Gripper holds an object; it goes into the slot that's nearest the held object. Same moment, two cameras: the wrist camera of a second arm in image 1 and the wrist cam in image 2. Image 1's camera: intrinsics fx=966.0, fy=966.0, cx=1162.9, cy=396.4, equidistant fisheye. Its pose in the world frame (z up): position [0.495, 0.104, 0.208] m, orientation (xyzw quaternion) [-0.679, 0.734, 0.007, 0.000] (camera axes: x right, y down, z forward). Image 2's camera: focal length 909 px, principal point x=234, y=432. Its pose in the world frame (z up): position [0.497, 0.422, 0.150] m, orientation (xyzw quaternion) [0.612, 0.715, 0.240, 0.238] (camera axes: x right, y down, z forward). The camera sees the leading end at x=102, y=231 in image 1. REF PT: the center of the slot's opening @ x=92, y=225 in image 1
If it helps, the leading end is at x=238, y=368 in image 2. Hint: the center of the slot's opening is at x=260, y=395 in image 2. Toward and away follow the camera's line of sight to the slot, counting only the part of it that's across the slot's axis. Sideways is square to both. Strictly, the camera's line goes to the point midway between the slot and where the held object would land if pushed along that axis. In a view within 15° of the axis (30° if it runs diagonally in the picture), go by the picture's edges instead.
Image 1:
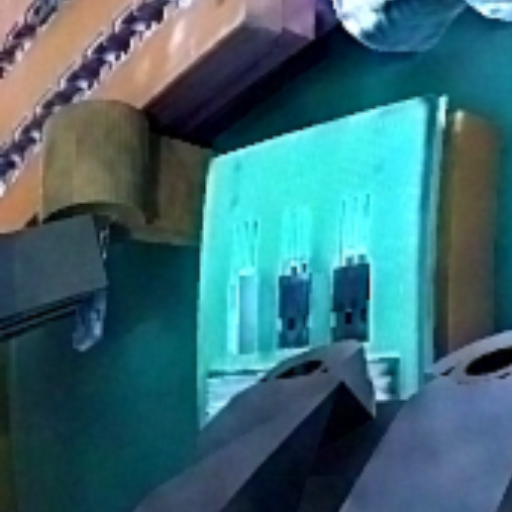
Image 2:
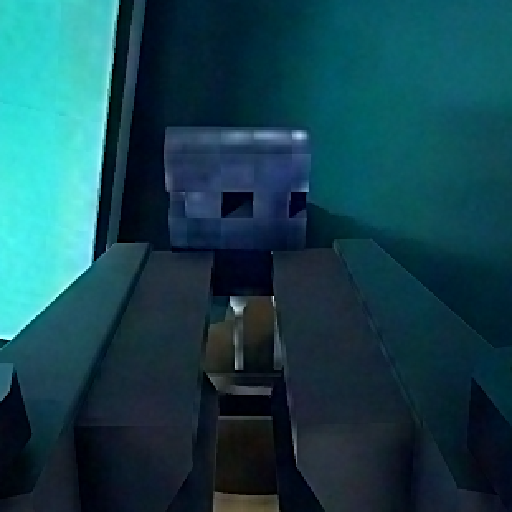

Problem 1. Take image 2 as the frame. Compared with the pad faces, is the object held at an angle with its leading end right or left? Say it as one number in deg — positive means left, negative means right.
1
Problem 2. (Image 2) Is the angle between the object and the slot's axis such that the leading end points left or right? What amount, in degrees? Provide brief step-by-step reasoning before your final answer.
Leading end at x=238, y=368
30 mm back along its center line: x=237, y=190
If it were straight, that would be at x=230, y=162
The difference has a component of 6.7 px right
At about 8.57 px/mm, that's 6.7 / 8.57 = 0.8 mm
Its back end leans asin(0.8 / 30) = 2° that way, so its leading end points left
Answer: Left, 2°
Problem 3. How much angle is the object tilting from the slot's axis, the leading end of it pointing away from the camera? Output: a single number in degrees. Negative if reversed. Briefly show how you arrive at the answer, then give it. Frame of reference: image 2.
If it were straight, the object would be seen about 55° from end-on
It's seen about 43° from end-on
Its back end leans 55 - 43 = 12° closer to the camera, so its leading end points farther from the camera
Answer: 12
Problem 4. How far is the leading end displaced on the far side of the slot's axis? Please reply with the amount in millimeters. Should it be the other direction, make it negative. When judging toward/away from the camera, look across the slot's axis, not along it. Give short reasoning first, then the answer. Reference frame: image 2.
Image 2: leading end at x=238, y=368, slot at x=260, y=395
Image 1: leading end at x=102, y=231, slot at x=92, y=225
Let g be the gap along the axis, d the offset away from image 2's camera, and s the offset to the right in image 2
s ≈ -2.9 mm
In image 2 it looks 3.9 mm out along the axis: 0.8 g + 0.6 d + 0.01 s = 3.9
In image 1 it looks 3.9 mm across the axis (right is positive): 0.91 d - 0.41 s = 3.9
Solving: g = 2.7 mm, d = 3.0 mm
Answer: 3.0
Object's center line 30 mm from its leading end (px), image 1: x=89, y=322
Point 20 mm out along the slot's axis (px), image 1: x=93, y=287
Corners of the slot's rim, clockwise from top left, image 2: x=192, y=376, x=331, y=377, x=333, y=416, x=186, y=415
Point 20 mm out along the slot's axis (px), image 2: x=257, y=268
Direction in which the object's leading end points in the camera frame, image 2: [0.01, 0.62, 0.78]
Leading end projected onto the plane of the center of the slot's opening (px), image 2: x=239, y=383
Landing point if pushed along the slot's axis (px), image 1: x=102, y=223
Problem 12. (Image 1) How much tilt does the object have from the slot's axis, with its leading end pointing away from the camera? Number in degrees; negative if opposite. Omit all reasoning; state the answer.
4
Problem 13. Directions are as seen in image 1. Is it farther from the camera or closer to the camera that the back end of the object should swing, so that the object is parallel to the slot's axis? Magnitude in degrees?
Farther, 4°
